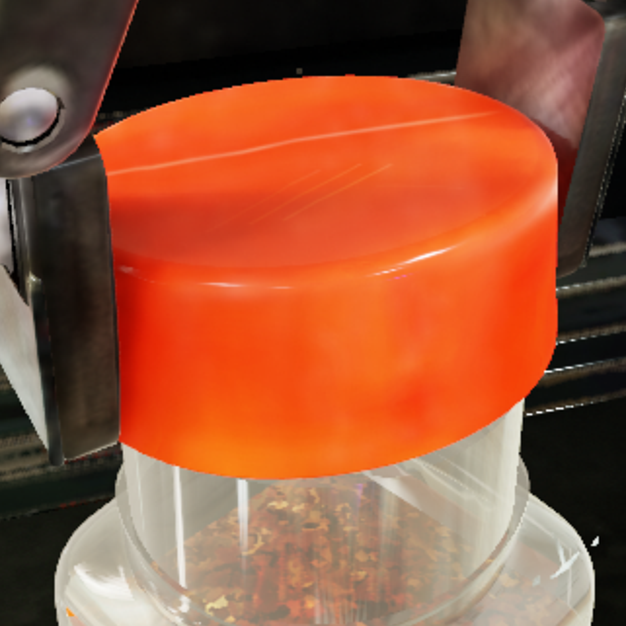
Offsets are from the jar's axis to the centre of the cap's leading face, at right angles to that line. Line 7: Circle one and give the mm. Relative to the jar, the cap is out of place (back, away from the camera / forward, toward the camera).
Forward, toward the camera, 5.6 mm
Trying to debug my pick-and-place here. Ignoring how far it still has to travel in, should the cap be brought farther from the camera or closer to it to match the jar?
Farther
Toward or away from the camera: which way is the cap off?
Toward the camera
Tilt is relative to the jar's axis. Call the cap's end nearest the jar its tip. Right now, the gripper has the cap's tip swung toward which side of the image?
Right
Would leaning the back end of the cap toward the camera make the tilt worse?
No
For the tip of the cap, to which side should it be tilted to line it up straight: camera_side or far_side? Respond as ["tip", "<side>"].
["tip", "far_side"]
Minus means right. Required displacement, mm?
-0.9 mm
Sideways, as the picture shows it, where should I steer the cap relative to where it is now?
Further right
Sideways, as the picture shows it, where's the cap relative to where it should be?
Too far left
